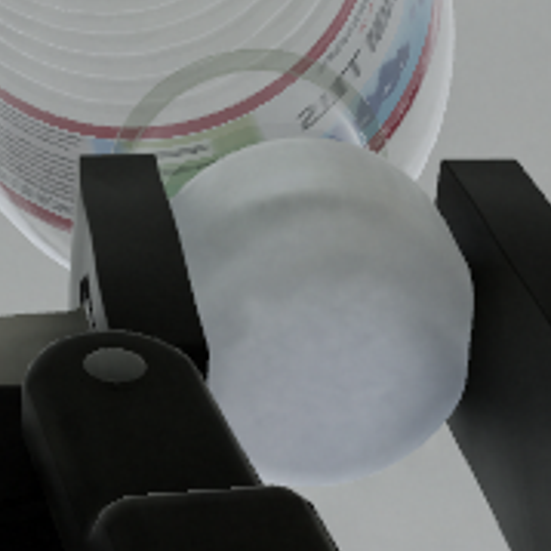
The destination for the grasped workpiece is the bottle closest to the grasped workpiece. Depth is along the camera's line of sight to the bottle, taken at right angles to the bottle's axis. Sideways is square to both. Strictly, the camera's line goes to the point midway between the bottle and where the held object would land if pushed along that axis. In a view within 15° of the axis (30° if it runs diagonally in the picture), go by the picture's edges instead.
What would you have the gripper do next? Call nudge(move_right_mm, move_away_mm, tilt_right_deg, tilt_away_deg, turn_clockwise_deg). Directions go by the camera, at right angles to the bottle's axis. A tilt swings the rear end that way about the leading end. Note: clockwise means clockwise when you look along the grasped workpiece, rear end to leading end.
nudge(-0.5, -1.9, 0, 5, 0)

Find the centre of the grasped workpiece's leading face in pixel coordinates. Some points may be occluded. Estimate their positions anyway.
[295, 285]

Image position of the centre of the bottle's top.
[269, 234]

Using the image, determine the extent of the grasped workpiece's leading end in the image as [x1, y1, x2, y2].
[137, 135, 453, 429]

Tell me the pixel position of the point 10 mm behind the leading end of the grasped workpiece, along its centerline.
[316, 337]

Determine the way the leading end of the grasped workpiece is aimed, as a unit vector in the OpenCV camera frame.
[-0.05, -0.24, 0.97]

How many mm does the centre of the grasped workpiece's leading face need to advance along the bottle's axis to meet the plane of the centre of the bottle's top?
6.5 mm

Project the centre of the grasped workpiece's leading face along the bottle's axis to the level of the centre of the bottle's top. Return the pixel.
[280, 249]

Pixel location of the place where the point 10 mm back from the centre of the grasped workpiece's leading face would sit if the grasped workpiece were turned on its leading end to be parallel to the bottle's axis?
[320, 346]

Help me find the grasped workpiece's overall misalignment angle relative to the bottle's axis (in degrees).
5 deg
